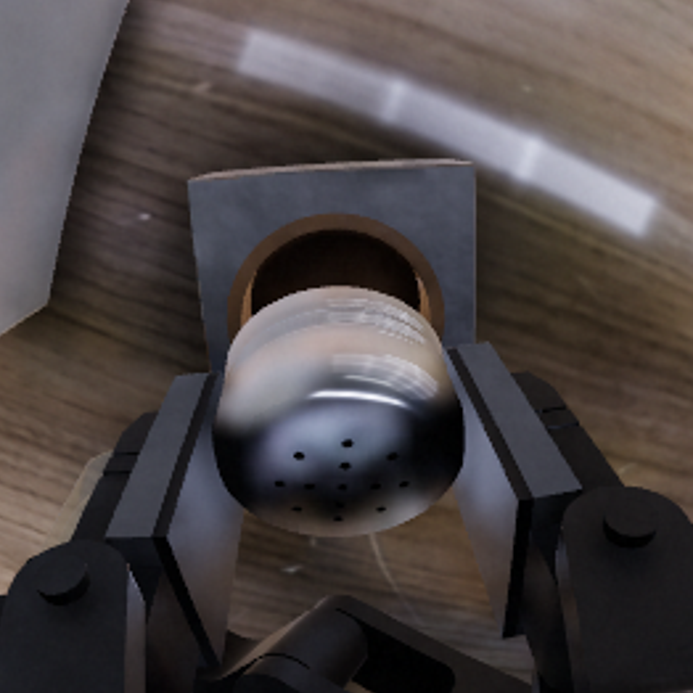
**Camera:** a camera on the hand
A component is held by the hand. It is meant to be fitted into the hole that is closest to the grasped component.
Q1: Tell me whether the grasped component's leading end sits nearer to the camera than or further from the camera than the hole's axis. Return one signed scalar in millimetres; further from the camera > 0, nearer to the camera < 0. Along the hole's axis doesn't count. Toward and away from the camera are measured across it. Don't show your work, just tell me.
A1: 1.7
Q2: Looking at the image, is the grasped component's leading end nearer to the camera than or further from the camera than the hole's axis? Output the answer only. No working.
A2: further
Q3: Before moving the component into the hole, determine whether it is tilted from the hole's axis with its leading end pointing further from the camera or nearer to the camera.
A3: nearer
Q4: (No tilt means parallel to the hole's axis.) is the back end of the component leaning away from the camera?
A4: yes
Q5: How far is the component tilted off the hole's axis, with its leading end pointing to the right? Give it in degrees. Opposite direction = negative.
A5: -2
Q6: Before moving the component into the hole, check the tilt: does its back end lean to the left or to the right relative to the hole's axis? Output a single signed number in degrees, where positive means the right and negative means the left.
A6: 2
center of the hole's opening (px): (335, 322)
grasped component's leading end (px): (335, 377)
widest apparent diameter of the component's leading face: 218 px
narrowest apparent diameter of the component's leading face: 162 px
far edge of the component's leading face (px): (336, 448)
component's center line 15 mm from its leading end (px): (340, 453)
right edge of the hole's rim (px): (429, 321)
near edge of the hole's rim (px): (334, 228)
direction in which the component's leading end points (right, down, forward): [-0.07, -0.62, 0.79]
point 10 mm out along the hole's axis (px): (336, 341)
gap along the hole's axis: 21.9 mm
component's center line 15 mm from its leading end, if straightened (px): (336, 423)
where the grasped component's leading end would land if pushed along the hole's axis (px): (335, 331)
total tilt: 20 degrees
